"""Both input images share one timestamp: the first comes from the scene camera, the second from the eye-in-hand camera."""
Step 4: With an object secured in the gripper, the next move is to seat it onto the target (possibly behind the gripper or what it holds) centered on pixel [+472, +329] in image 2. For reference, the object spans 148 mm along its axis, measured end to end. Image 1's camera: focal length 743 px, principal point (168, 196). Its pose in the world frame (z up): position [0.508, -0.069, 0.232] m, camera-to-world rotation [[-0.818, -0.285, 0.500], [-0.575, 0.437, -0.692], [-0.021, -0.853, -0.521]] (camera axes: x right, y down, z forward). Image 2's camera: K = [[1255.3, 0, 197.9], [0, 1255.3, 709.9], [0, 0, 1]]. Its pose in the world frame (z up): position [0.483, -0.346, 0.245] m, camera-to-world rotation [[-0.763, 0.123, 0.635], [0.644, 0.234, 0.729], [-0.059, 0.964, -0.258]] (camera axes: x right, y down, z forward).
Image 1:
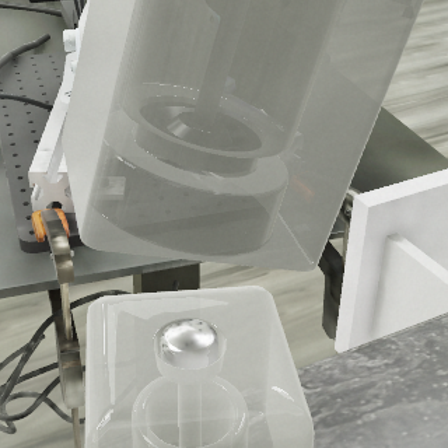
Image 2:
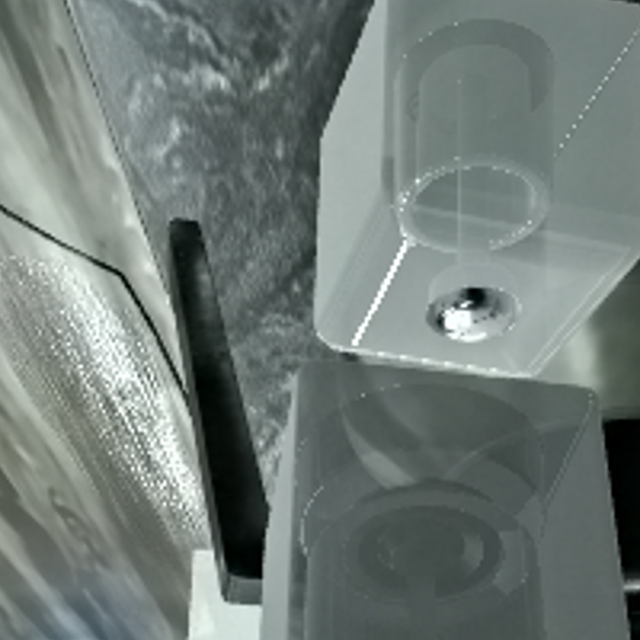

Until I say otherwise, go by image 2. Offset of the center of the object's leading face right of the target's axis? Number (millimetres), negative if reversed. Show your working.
Leading end at (418, 473), target at (472, 329)
Gap along the axis ≈ 28.2 mm
Pushed straight on, it lands at (420, 324)
Its miss has a component of 52.9 px left
Scale that way ≈ 5.85 px/mm
Offset = 52.9 / 5.85 = 9.0 mm
Answer: -9.0

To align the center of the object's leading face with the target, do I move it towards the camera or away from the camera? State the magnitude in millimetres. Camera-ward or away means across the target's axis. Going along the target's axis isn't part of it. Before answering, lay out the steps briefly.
Image 2: leading end at (418, 473), target at (472, 329)
Image 1: leading end at (179, 201), target at (189, 332)
Let g be the gap along the axis, d the offset away from image 2's camera, and s the offset to the right in image 2
s ≈ -9.0 mm
In image 2 it looks 22.6 mm out along the axis: 0.85 g + 0.53 d + 0.01 s = 22.6
In image 1 it looks -2.0 mm across the axis (right is positive): -0.9 d + 0.44 s = -2.0
Solving: g = 28.1 mm, d = -2.2 mm
Answer: 2.2 mm away

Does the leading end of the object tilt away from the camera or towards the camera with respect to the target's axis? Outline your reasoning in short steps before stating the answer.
If it were straight, the object would be seen about 64° from end-on
It's seen about 48° from end-on
Its tail end leans 64 - 48 = 16° towards the camera, so its leading end points away from the camera
Answer: away

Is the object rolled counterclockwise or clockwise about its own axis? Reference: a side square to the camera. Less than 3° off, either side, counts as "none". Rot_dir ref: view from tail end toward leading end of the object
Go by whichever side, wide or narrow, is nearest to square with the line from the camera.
clockwise
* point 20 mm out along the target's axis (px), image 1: (188, 258)
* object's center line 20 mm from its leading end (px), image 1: (204, 114)
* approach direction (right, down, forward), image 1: [0.02, 0.85, 0.52]
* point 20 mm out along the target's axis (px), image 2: (472, 433)
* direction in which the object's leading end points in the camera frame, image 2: [0.07, -0.85, 0.52]
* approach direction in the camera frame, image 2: [0.06, -0.96, 0.26]
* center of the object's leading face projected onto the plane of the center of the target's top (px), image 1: (180, 305)

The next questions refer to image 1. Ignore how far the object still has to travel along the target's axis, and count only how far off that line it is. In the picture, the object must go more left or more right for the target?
More right

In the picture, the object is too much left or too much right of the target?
Too much left

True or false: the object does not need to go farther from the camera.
True

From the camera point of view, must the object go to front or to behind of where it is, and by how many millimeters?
To front, 9.1 mm
